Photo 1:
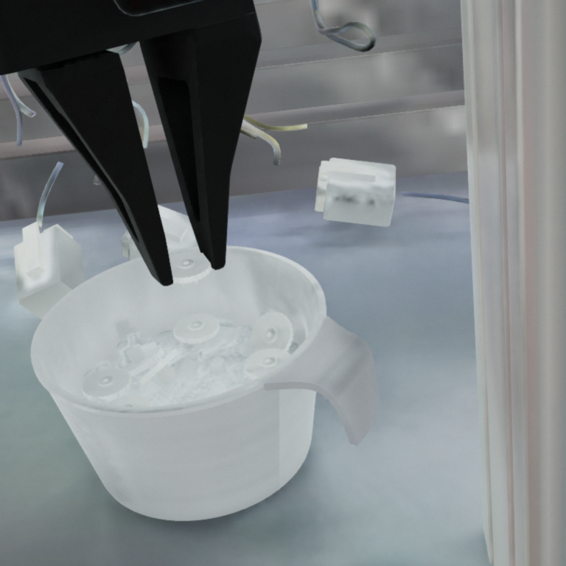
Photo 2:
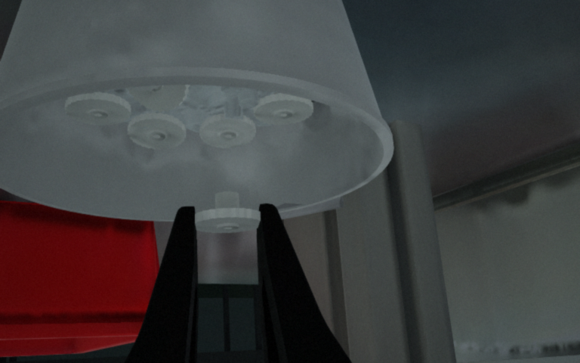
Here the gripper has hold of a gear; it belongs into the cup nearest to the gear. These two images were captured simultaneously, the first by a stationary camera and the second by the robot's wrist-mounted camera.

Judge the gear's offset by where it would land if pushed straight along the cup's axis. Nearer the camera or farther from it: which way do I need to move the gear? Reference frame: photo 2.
Farther from it.
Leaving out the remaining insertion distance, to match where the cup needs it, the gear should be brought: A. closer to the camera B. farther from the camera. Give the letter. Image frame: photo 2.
B
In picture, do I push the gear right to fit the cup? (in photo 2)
No
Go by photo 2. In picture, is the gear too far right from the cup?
Yes
